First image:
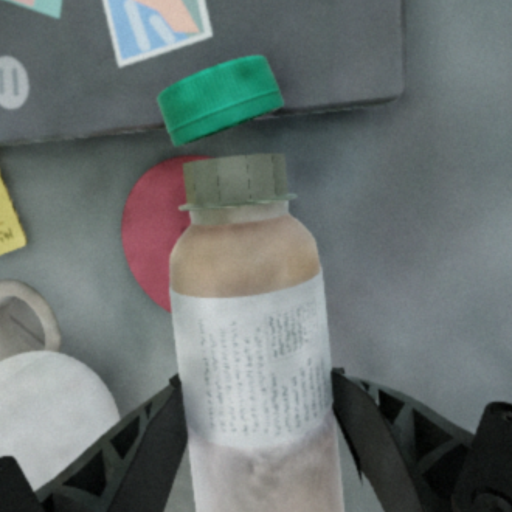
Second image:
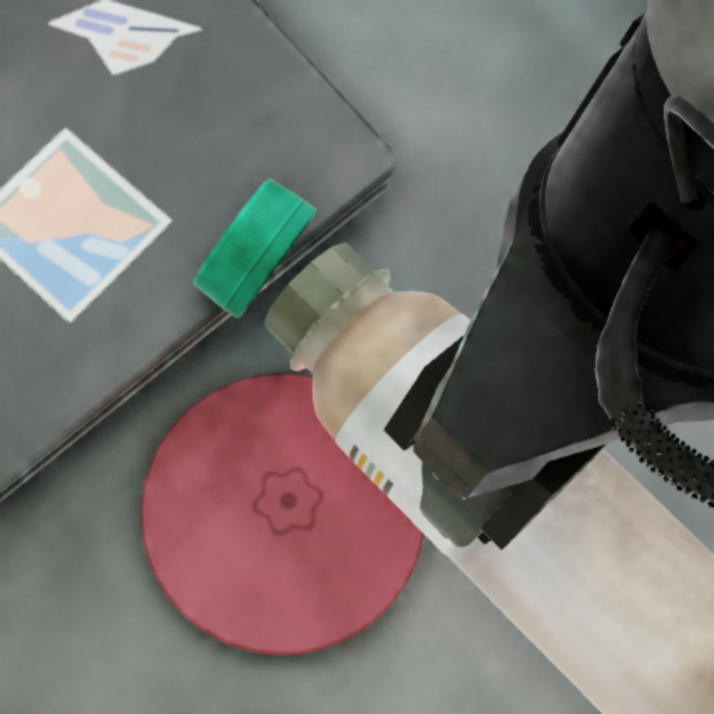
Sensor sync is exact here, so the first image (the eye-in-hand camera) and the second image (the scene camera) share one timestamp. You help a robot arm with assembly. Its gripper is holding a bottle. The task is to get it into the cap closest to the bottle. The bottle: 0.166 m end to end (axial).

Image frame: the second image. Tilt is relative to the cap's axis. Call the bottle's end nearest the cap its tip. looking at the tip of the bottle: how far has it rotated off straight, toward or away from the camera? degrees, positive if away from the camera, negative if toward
+15°
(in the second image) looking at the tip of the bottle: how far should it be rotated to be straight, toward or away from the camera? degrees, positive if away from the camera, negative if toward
-15°
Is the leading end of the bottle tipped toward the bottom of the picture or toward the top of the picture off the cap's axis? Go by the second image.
up
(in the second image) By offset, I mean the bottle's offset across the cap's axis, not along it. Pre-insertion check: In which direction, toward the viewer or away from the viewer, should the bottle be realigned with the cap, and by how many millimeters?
Away from the viewer, 4.5 mm
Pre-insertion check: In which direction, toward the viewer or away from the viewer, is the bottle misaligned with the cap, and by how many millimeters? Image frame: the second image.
Toward the viewer, 4.5 mm
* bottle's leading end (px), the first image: [234, 159]
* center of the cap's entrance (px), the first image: [230, 126]
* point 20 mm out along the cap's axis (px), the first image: [250, 179]
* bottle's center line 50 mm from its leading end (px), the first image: [249, 300]
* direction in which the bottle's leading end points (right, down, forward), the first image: [-0.10, -0.99, -0.07]
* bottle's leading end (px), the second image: [306, 286]
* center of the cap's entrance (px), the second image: [277, 264]
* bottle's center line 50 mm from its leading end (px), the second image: [426, 403]
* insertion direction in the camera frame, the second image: [-0.81, -0.59, -0.07]
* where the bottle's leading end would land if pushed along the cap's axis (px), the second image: [277, 264]
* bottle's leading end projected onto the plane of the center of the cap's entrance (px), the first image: [222, 129]
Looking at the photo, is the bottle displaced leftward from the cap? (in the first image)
Yes
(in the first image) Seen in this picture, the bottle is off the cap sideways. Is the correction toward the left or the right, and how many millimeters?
Toward the right, 2.7 mm
